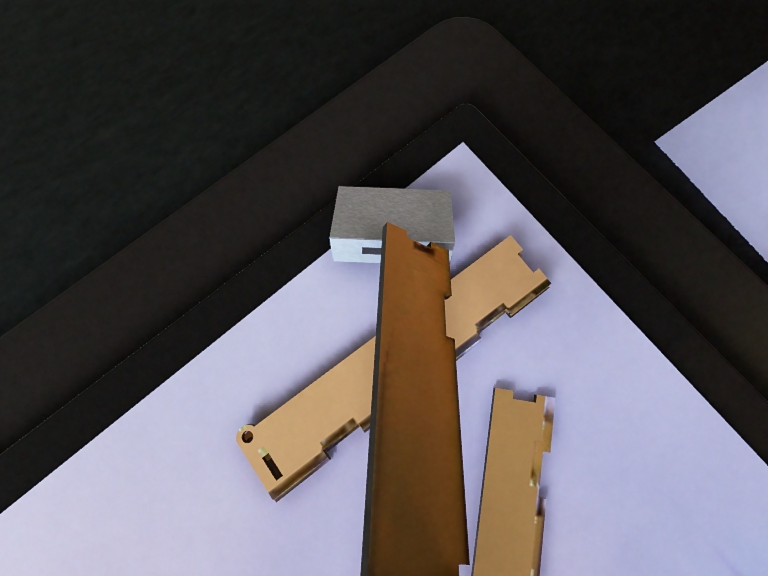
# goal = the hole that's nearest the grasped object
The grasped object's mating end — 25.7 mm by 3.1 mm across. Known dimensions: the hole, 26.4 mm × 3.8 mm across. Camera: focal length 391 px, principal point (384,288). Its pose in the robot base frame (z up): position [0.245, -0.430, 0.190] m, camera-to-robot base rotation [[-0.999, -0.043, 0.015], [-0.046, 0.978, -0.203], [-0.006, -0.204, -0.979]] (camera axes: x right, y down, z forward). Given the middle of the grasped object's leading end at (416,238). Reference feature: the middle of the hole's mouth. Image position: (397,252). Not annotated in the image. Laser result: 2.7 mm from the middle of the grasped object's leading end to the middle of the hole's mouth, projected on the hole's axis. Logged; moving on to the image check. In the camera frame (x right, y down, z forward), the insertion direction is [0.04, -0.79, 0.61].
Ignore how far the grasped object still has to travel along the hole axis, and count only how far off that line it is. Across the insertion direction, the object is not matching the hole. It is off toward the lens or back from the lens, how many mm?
Toward the lens, 9.9 mm.

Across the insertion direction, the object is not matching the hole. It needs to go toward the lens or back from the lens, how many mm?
Back from the lens, 9.9 mm.

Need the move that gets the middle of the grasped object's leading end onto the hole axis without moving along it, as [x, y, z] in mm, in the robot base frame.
[6.4, 4.4, -9.3]

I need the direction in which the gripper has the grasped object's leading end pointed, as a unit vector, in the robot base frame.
[0.00, -0.92, -0.40]

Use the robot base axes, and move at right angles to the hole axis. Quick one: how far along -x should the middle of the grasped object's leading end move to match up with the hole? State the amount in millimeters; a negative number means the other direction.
-6.4

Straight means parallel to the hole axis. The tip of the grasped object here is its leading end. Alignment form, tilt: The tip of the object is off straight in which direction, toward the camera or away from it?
The tip is off straight by 2° toward the camera.

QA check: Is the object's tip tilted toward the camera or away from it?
The tip is tilted 2° toward the camera.

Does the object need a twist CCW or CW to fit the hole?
It needs a 29° twist CCW.

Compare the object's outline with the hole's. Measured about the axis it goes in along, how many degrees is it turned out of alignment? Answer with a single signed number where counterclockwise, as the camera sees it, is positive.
-29 degrees

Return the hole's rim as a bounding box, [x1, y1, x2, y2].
[361, 247, 433, 256]

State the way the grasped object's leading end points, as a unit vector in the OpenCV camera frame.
[0.05, -0.82, 0.58]

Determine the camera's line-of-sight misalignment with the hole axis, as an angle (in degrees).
47 degrees

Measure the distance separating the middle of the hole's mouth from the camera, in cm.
14.7 cm

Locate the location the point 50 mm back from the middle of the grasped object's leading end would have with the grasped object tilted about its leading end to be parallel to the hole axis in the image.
(417,370)

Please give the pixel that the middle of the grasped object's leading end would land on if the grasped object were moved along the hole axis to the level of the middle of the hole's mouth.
(416,233)
